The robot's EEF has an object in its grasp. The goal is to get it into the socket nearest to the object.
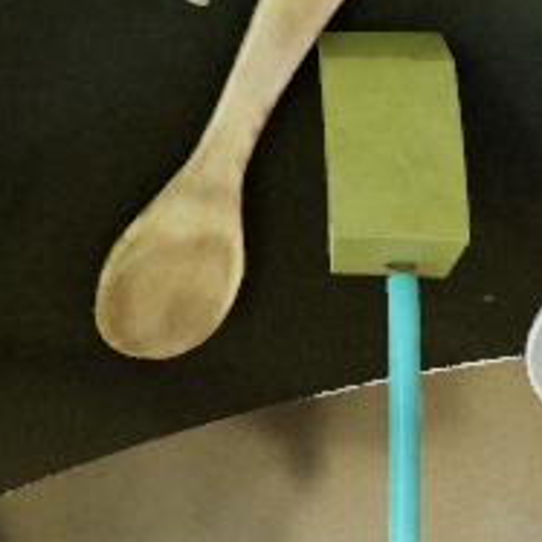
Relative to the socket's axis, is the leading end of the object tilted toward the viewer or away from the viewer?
away
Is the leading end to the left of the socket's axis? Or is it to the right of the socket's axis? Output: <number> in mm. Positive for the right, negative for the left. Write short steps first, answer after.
Leading end at (402, 277), socket at (401, 265)
Gap along the axis ≈ 3.8 mm
Pushed straight in, it lands at (401, 263)
Its miss has a component of 0.6 px to the right
Scale that way ≈ 4.12 px/mm
Offset = 0.6 / 4.12 = 0.1 mm
So: +0.1
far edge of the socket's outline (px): (401, 270)
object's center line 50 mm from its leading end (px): (405, 470)
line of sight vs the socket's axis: 73°
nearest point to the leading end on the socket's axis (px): (402, 279)
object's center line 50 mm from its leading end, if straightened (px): (405, 473)
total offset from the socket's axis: 2.5 mm
